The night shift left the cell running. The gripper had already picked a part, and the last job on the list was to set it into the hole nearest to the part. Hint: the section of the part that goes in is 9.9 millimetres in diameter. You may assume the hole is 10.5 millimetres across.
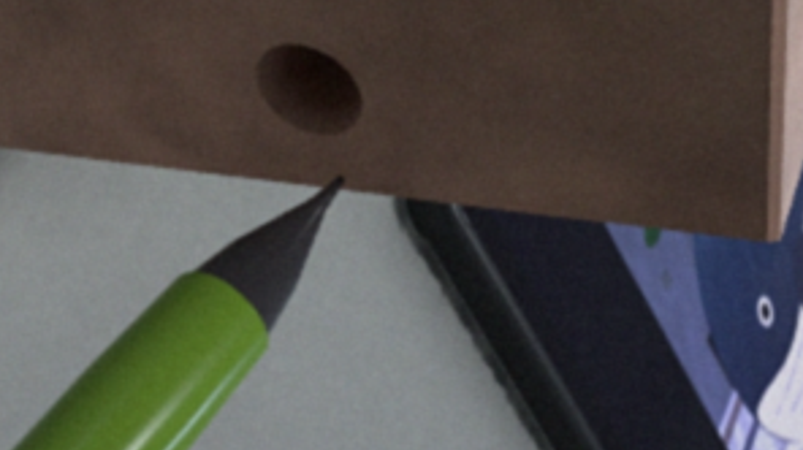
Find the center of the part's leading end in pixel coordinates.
(340,179)

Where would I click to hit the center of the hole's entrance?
(307,91)

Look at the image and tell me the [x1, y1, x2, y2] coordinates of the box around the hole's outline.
[256, 44, 361, 135]

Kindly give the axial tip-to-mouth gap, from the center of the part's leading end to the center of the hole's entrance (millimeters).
4.4

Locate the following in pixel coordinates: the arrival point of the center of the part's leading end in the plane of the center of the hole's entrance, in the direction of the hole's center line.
(360,146)

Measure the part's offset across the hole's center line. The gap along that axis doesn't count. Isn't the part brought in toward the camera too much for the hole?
No

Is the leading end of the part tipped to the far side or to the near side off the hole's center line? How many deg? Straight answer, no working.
1 degree to the far side
